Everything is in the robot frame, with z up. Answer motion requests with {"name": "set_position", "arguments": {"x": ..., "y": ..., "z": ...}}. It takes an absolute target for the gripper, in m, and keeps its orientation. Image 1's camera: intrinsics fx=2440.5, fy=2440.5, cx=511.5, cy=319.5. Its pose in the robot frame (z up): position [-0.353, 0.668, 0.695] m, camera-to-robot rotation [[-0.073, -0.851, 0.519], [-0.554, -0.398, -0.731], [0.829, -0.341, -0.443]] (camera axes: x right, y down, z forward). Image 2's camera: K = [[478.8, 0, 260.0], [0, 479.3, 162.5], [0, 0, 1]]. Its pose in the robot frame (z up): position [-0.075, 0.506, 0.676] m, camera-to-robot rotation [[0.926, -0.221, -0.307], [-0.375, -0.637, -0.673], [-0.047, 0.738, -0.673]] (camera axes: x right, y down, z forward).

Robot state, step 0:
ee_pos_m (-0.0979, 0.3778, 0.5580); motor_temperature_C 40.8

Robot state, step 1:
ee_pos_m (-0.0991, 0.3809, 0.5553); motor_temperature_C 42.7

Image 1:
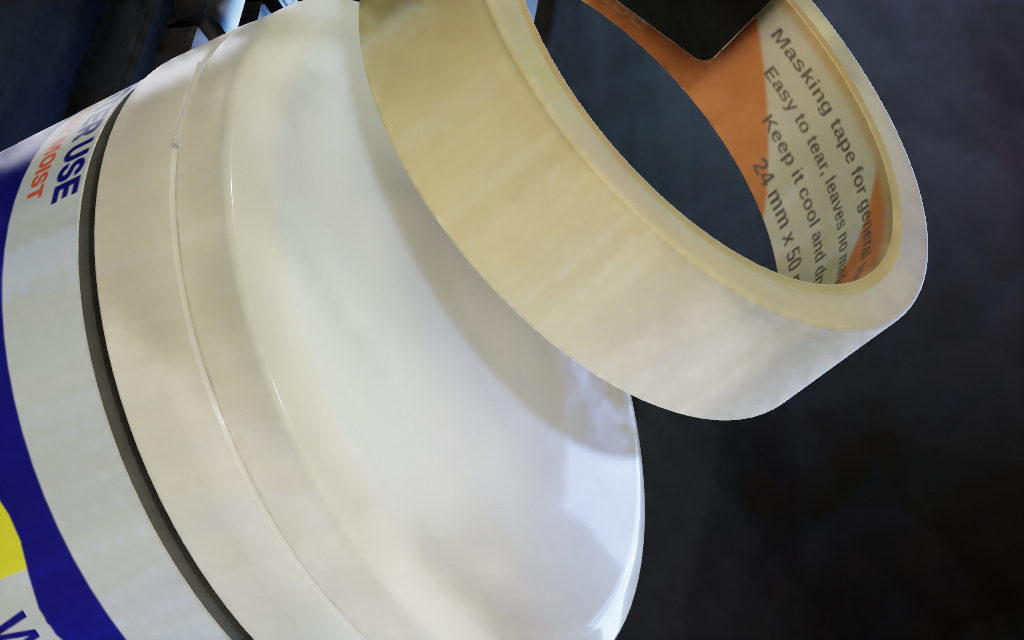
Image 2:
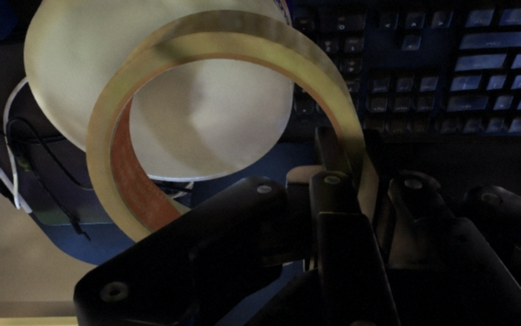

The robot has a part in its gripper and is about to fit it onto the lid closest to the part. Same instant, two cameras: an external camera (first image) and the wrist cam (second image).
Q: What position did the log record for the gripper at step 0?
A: (-0.0979, 0.3778, 0.5580)
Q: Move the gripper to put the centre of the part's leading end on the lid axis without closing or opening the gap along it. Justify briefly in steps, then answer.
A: Now at (-0.0991, 0.3809, 0.5553)
Move by (-0.0273, 0.0129, 0.0000)
x: -0.0991 - 0.0273 = -0.1264
y: 0.3809 + 0.0129 = 0.3938
z: 0.5553 + 0.0000 = 0.5553
Answer: {"name": "set_position", "arguments": {"x": -0.1264, "y": 0.3938, "z": 0.5553}}
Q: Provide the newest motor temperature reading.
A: 42.7 C
